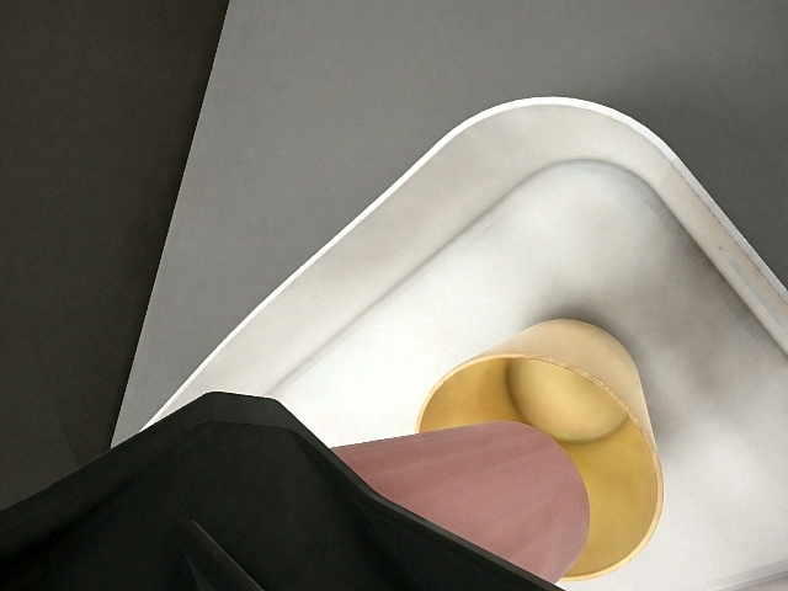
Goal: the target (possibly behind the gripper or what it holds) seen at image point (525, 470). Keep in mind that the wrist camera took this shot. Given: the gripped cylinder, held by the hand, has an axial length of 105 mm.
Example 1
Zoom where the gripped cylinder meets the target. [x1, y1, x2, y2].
[308, 111, 788, 591]
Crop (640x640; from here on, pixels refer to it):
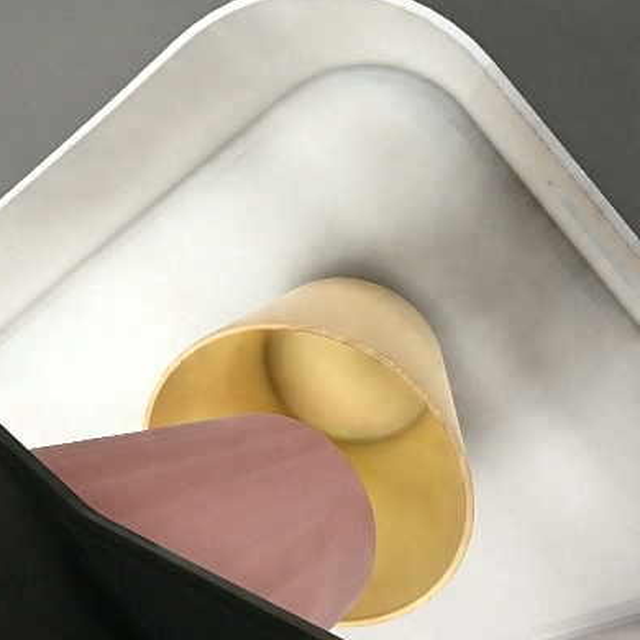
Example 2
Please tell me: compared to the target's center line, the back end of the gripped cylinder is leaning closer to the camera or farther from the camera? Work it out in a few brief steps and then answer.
Leading end at x=269, y=519
30 mm back along its center line: x=205, y=550
If it were straight, that would be at x=223, y=613
The difference has a component of 35.2 px closer to the camera
At about 4.46 px/mm, that's 35.2 / 4.46 = 7.9 mm
Its back end leans asin(7.9 / 30) = 15° that way, so its leading end points farther from the camera
Answer: closer
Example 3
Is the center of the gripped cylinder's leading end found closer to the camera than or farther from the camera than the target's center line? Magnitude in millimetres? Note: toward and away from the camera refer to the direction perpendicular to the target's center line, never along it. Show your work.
Leading end at x=269, y=519, target at x=290, y=479
Gap along the axis ≈ 17.3 mm
Pushed straight in, it lands at x=289, y=478
Its miss has a component of 1.2 px closer to the camera
Scale that way ≈ 3.65 px/mm
Offset = 1.2 / 3.65 = 0.3 mm
Answer: 0.3 mm closer
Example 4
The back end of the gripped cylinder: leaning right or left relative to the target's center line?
left
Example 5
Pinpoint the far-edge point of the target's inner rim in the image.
x=236, y=591
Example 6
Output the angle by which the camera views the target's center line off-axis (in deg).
33
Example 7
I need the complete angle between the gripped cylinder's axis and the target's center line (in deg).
21
